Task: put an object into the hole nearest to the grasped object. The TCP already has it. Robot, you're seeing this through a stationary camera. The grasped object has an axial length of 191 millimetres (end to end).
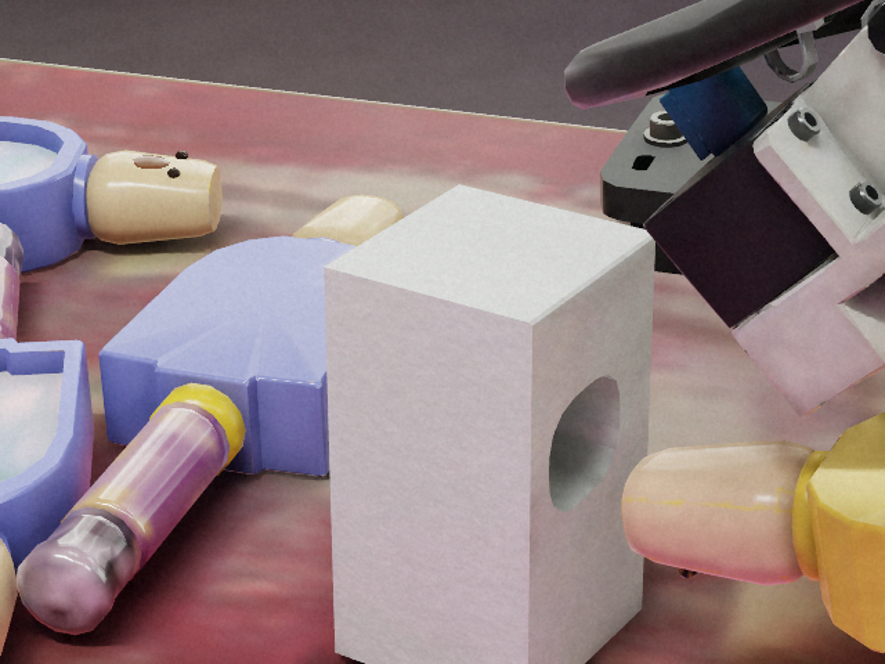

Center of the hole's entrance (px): [585, 442]
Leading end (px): [638, 503]
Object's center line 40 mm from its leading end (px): [837, 516]
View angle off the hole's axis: 65°
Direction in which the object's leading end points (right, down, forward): [-0.87, -0.03, 0.49]
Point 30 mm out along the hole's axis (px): [721, 483]
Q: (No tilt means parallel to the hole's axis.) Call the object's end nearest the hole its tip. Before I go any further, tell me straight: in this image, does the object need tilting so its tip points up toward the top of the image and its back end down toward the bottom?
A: Yes
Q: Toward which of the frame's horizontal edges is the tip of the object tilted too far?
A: Toward the bottom edge
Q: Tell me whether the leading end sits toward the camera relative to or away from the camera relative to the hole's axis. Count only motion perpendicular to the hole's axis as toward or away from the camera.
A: Toward
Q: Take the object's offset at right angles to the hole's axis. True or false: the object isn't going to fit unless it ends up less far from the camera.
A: False
